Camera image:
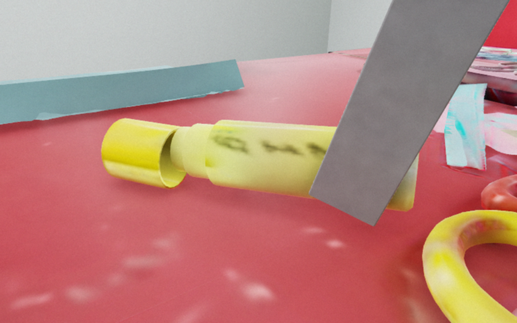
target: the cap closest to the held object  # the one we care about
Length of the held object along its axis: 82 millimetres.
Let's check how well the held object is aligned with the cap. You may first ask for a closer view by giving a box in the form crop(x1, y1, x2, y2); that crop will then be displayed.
crop(110, 20, 390, 300)
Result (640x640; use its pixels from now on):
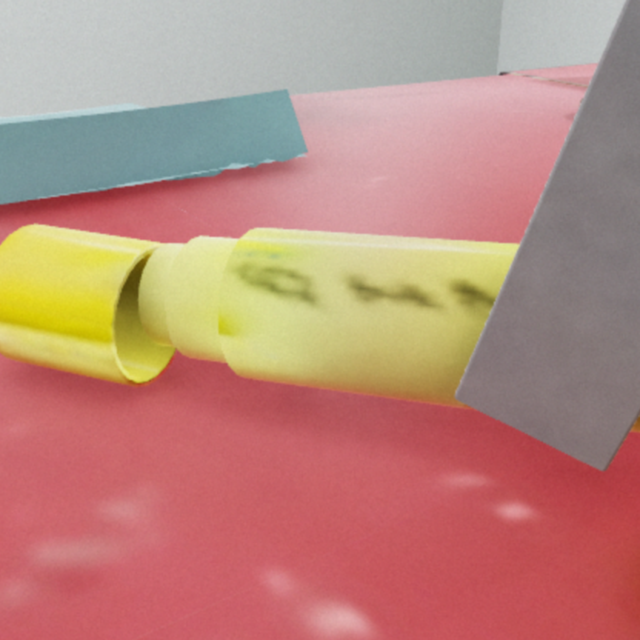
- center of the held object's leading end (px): x=168, y=294
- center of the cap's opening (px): x=152, y=315
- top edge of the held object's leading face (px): x=175, y=243
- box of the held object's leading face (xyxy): [138, 242, 196, 345]
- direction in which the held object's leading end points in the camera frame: [-0.92, -0.10, 0.37]
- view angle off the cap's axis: 59°
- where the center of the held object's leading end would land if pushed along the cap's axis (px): x=162, y=293
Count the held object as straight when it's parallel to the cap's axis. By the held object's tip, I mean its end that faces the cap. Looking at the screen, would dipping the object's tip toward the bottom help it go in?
No
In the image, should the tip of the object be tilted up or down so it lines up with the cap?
up
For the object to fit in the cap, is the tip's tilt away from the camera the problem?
Yes
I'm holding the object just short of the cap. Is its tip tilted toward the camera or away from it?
Away from the camera.
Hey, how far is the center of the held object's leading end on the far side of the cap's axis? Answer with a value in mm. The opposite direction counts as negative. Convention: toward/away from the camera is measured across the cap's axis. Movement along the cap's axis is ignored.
2.1
